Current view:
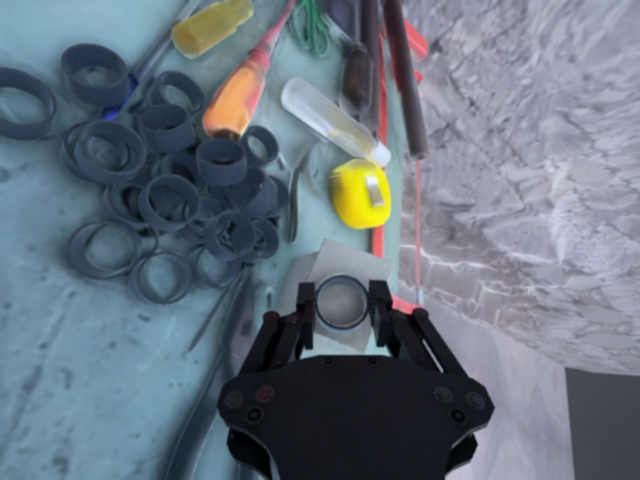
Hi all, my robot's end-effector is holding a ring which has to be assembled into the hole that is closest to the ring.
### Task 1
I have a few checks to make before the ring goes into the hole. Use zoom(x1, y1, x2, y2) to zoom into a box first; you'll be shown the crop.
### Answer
zoom(290, 220, 440, 370)
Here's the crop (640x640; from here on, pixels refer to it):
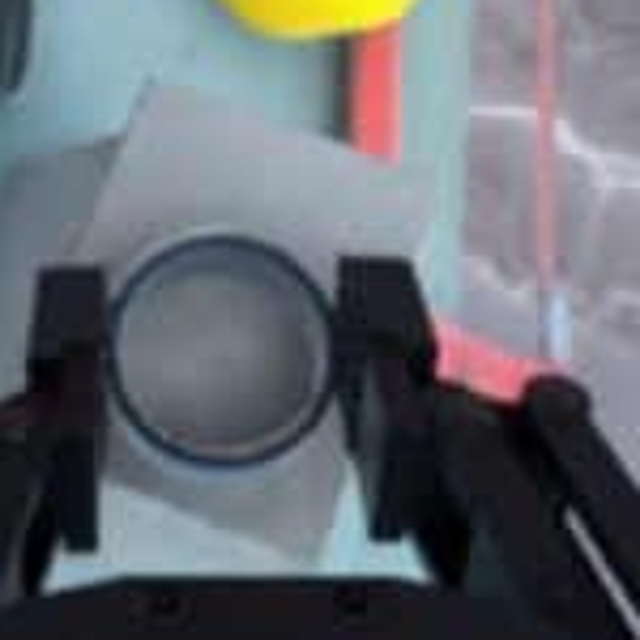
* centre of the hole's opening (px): x=218, y=334
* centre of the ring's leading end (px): x=217, y=371
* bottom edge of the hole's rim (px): x=221, y=448
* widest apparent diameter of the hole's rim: 225 px
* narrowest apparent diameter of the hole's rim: 218 px
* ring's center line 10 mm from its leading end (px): x=220, y=355
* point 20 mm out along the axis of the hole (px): x=225, y=300
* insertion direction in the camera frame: [0.01, 0.39, 0.92]
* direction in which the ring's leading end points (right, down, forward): [0.02, 0.39, 0.92]
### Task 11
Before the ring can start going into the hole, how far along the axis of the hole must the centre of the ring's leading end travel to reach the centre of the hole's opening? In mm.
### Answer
Hard to tell when looking along the axis: about 0 to 16 mm. A side view would settle it.
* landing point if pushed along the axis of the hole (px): x=213, y=388
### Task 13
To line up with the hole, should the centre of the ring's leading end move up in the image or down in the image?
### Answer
up
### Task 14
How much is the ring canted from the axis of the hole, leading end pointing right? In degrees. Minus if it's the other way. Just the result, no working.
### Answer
0
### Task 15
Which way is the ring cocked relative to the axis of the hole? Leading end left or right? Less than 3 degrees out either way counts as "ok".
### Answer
ok
